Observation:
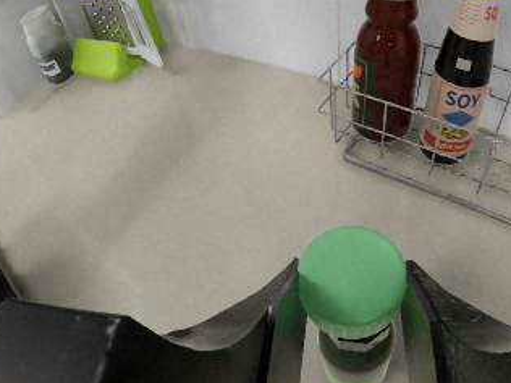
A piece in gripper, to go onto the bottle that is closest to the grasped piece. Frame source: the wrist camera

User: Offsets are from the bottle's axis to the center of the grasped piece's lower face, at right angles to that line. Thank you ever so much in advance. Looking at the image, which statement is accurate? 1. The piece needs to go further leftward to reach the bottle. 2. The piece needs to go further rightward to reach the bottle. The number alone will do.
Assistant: 2
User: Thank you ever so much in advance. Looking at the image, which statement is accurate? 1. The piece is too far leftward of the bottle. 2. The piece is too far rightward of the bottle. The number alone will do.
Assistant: 1
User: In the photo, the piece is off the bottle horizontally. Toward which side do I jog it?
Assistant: The right side
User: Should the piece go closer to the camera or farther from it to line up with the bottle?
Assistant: Farther
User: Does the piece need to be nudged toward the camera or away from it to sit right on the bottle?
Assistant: Away from it
